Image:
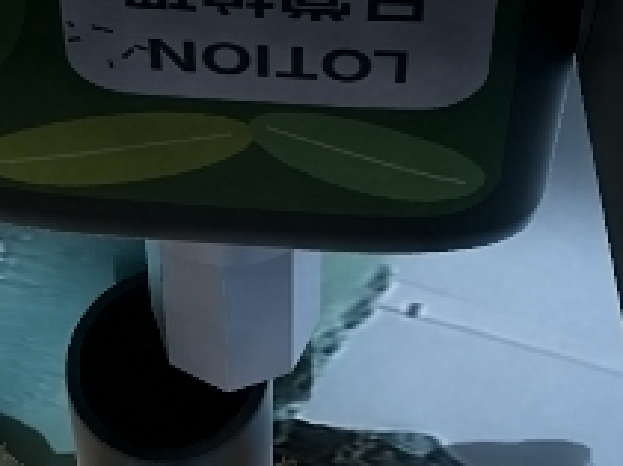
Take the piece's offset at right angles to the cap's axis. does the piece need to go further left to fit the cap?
yes
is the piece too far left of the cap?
no
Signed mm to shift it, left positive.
7 mm
